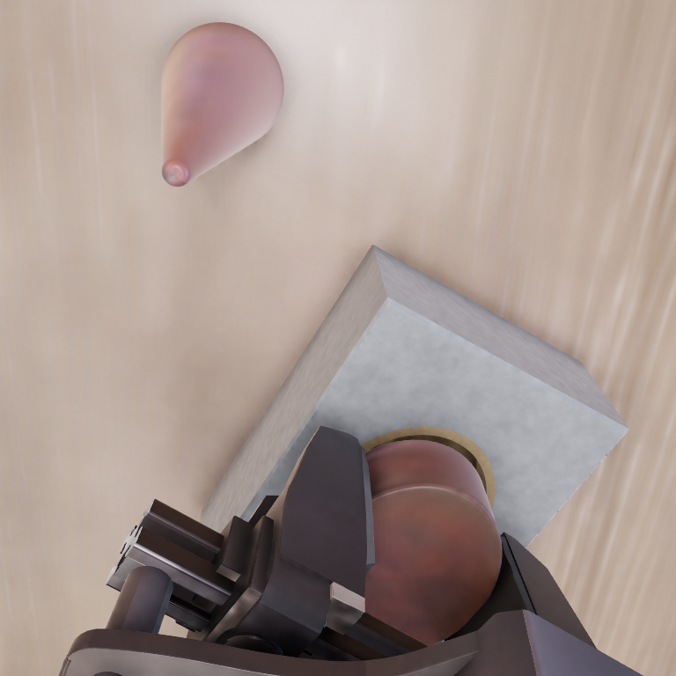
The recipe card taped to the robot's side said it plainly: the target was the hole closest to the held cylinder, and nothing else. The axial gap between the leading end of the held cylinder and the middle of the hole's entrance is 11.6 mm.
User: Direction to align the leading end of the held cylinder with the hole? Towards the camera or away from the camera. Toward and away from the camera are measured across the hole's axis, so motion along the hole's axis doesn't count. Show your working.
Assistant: Leading end at [397, 521], hole at [402, 511]
Gap along the axis ≈ 11.6 mm
Pushed straight in, it lands at [391, 487]
Its miss has a component of 24.8 px towards the camera
Scale that way ≈ 3.58 px/mm
Offset = 24.8 / 3.58 = 6.9 mm
Final answer: Away
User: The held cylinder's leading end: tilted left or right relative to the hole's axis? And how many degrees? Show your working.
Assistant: Leading end at [397, 521]
10 mm back along its center line: [401, 551]
If it were straight, that would be at [403, 554]
The difference has a component of 1.4 px left
At about 5.08 px/mm, that's 1.4 / 5.08 = 0.3 mm
Its tail end leans asin(0.3 / 10) = 2° that way, so its leading end points right
Final answer: 2 deg right
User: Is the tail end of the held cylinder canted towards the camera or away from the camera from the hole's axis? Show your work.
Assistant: If it were straight, the held cylinder would be seen about 40° from end-on
It's seen about 34° from end-on
Its tail end leans 40 - 34 = 6° towards the camera, so its leading end points away from the camera
Final answer: Towards
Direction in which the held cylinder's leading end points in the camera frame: [-0.01, -0.36, 0.93]
